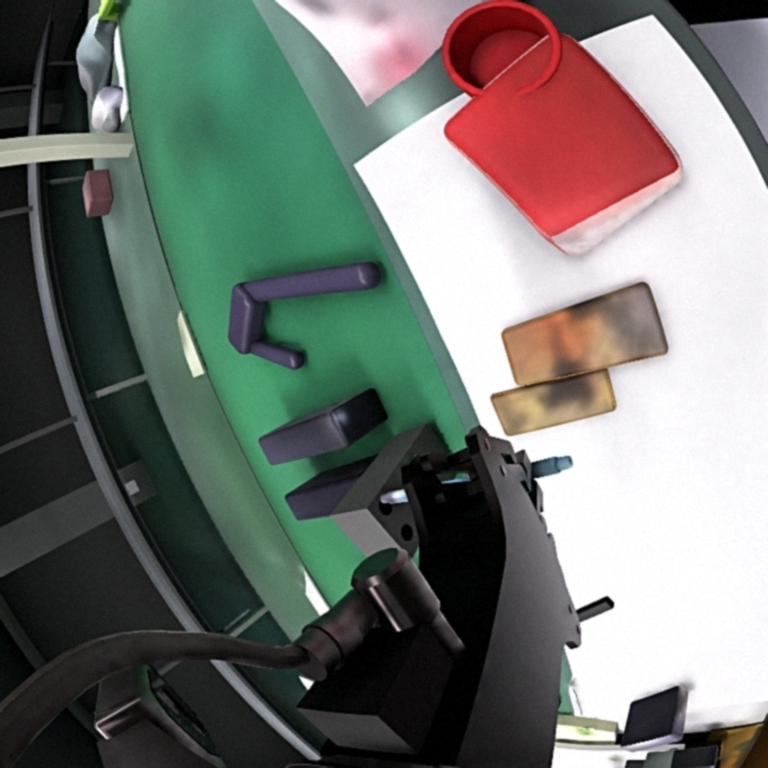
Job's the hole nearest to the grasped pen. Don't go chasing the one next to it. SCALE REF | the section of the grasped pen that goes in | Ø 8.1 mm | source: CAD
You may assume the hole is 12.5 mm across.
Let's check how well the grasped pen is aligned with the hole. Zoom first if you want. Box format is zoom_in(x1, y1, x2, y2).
zoom_in(350, 460, 450, 560)
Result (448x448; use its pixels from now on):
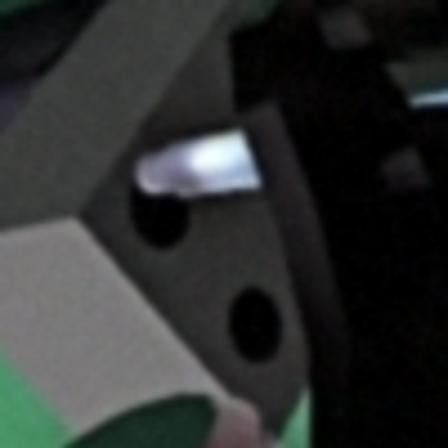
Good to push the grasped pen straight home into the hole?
No. Tilt the grasped pen's tail end 3° up in the image and 5° away from the camera, pivoting on its leading end. Shift the grasped pen 6 mm down in the image and 4 mm away from the camera. Then slide it straight in.
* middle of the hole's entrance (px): (159,210)
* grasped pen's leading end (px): (151,173)
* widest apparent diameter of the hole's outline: 80 px
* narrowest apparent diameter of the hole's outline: 58 px
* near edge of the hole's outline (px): (130,216)
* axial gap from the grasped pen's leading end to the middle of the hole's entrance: 4 mm
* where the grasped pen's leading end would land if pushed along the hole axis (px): (131,177)
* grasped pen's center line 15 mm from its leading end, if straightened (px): (222,156)
